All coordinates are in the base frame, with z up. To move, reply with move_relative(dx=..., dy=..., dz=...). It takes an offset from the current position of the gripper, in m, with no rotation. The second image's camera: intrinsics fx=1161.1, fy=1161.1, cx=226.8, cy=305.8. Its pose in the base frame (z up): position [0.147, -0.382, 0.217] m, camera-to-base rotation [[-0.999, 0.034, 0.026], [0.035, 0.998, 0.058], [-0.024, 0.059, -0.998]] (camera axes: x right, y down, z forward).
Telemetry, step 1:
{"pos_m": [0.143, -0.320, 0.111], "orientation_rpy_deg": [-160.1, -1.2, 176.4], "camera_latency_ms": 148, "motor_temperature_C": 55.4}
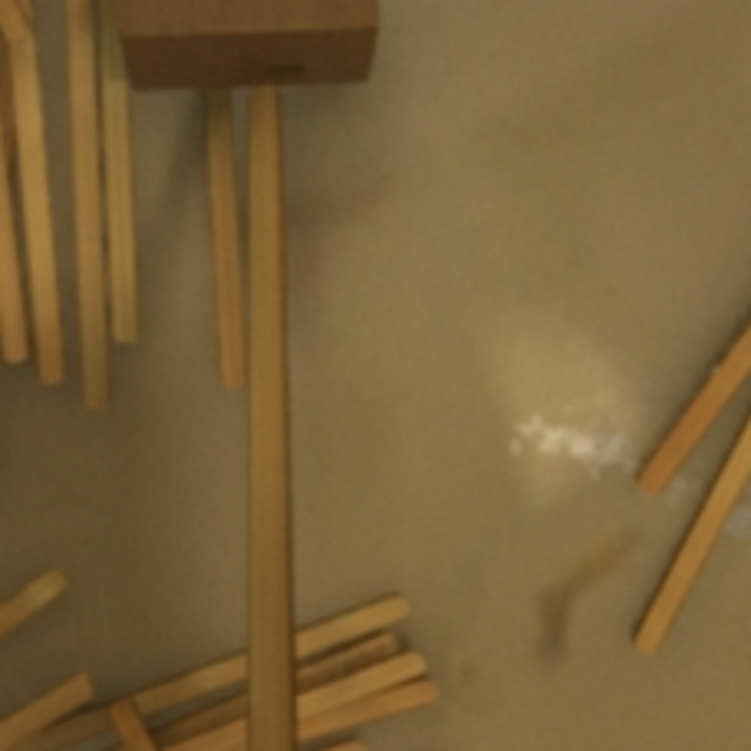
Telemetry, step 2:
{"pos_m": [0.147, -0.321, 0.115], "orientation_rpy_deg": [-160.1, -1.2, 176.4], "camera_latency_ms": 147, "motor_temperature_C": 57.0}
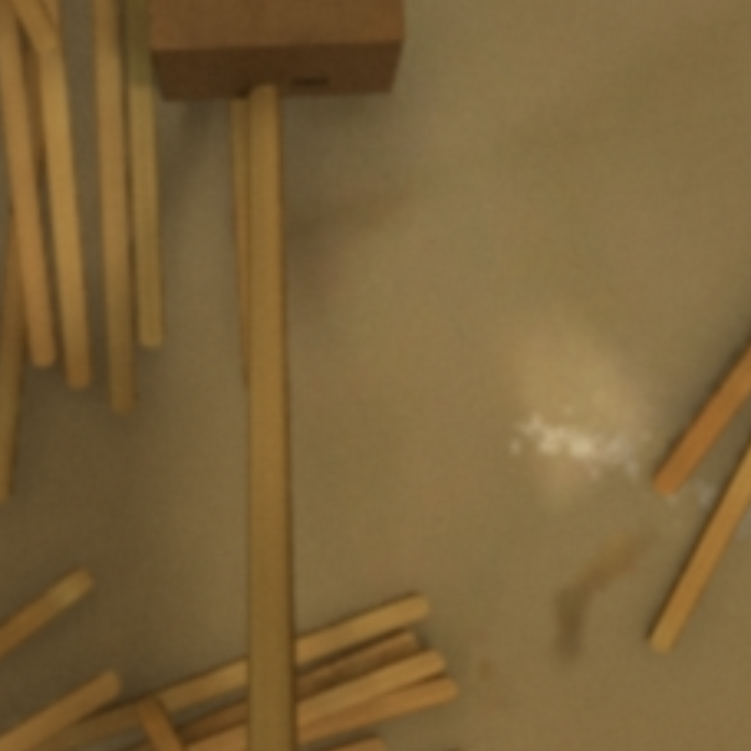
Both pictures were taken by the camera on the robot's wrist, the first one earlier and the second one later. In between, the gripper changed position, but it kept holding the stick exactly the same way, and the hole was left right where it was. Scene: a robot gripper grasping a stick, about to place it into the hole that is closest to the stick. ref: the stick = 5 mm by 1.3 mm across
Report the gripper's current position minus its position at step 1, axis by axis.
[0.004, -0.001, 0.004]

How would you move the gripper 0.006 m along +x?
move_relative(dx=0.006, dy=0.000, dz=0.000)
